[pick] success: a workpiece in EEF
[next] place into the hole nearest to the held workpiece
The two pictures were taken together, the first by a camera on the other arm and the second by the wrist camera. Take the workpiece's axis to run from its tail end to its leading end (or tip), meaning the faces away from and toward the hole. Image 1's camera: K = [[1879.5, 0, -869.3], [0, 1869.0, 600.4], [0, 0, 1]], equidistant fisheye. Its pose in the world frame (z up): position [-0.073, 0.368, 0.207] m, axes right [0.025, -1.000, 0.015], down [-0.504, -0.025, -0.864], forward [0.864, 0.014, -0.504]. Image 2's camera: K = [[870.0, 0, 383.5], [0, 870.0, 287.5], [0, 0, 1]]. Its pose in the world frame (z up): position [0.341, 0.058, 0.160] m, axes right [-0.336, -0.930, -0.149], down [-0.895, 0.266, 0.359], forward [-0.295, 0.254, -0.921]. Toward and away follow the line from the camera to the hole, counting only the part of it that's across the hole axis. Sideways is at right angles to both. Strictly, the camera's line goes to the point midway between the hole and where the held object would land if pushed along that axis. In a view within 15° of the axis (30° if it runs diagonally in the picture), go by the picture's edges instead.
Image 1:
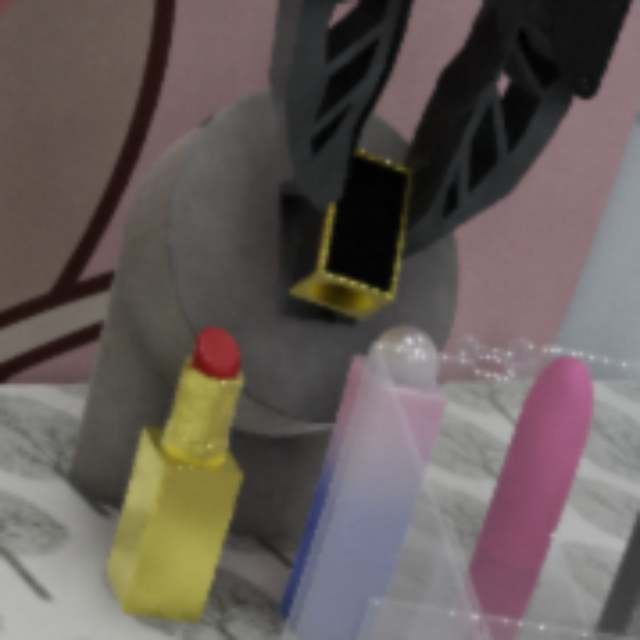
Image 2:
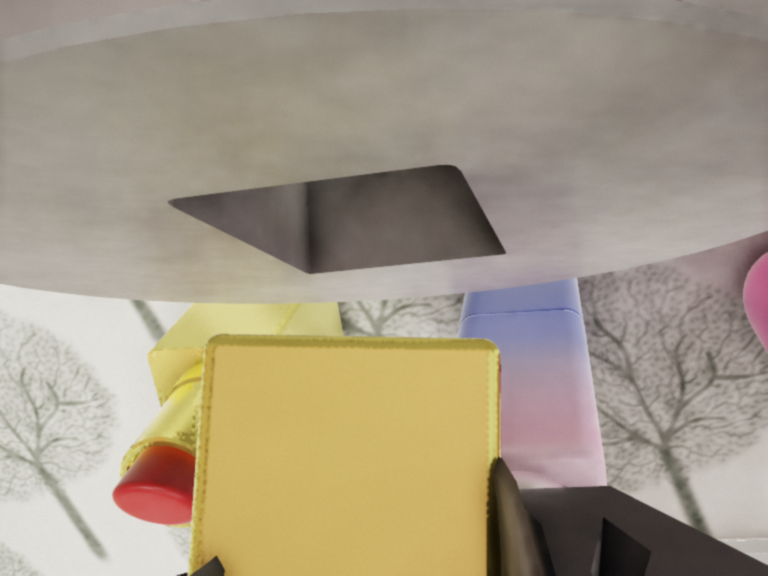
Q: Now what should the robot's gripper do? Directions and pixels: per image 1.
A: Tilt the workpiece's tail end 6° toward the bottom of the picture, pivoting on its leading end. Turn it 12° anticlockwise, as seen from its tail end. Shift the workpiece 0.06 cm away from the viewer. Then slide it straight in.
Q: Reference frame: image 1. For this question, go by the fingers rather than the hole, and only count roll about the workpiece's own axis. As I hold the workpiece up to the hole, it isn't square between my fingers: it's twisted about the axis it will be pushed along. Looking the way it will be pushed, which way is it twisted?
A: Counterclockwise
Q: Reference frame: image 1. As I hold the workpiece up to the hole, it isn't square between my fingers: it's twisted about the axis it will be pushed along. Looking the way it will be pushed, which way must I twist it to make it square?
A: Clockwise
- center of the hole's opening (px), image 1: [318, 252]
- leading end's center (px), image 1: [336, 243]
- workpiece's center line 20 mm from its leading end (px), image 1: [365, 221]
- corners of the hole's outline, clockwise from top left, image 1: [280, 179], [356, 191], [356, 326], [279, 315]
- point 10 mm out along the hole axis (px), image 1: [335, 245]
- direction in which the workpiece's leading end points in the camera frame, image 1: [0.24, 0.09, 0.97]
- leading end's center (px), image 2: [363, 364]
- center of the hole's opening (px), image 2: [364, 232]
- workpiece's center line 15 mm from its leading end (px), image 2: [358, 538]
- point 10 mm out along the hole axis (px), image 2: [370, 340]
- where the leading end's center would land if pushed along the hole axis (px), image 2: [356, 232]
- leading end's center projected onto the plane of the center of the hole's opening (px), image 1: [316, 251]
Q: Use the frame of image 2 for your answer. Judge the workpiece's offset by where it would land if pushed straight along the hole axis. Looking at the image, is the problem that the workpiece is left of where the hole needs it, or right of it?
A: It's left of it.
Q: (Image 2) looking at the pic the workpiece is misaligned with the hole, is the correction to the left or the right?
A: to the right
